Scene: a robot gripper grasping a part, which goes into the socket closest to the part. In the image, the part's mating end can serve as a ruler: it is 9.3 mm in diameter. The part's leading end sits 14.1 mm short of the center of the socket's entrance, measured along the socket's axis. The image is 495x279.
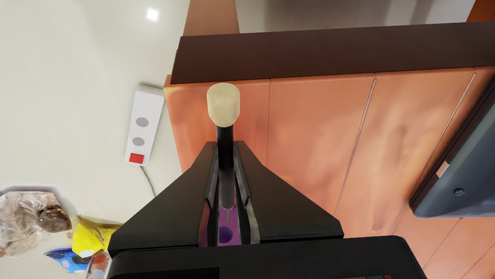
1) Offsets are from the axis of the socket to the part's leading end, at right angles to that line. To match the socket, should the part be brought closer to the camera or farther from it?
Farther
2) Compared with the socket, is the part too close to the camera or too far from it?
Too close
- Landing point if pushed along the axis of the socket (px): (228, 236)
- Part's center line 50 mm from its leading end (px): (226, 181)
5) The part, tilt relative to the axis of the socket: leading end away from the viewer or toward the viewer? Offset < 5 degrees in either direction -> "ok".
Away
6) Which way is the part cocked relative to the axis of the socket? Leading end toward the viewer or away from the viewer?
Away
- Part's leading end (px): (228, 224)
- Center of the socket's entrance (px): (223, 234)
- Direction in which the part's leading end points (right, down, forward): [-0.03, 0.66, 0.75]
